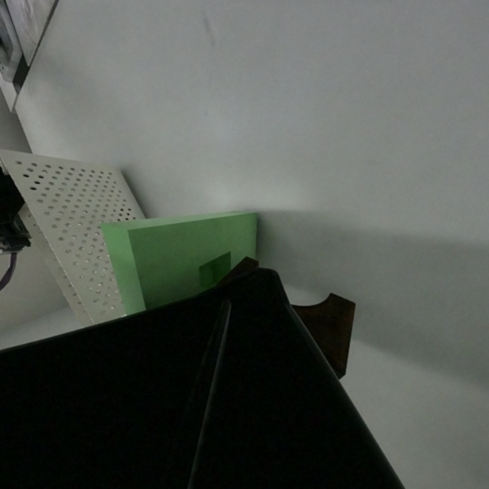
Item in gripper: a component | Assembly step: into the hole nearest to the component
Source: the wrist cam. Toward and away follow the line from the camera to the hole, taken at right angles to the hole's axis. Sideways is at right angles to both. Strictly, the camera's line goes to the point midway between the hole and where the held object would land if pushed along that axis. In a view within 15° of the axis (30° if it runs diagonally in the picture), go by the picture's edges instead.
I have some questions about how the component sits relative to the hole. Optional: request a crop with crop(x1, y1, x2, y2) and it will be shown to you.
crop(140, 160, 360, 380)
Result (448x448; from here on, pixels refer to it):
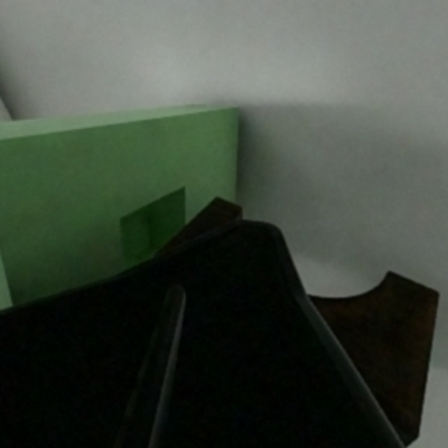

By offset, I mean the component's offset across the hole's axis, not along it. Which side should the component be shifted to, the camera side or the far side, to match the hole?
The camera side, 3.7 mm.

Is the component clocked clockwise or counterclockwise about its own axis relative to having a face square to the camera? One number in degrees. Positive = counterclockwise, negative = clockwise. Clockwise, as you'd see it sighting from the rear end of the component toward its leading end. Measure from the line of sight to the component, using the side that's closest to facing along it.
-28

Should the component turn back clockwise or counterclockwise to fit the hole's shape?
clockwise

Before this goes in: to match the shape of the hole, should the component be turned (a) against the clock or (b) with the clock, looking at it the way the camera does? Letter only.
b

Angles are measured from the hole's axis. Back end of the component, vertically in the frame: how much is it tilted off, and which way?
9°, down

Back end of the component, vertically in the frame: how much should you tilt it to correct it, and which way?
9°, up

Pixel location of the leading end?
[192, 255]

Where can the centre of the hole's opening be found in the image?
[158, 242]

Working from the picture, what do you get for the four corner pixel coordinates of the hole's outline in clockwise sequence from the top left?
[119, 218], [185, 185], [186, 259], [127, 309]

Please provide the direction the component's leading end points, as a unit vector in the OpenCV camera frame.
[-0.80, -0.30, 0.52]

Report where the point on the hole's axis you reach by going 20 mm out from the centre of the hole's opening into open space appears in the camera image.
[212, 261]

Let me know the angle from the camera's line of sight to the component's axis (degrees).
62°

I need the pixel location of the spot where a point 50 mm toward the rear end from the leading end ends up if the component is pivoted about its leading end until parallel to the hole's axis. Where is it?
[370, 319]

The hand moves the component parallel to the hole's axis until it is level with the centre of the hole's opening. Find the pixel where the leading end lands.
[164, 245]

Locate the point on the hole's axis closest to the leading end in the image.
[187, 252]
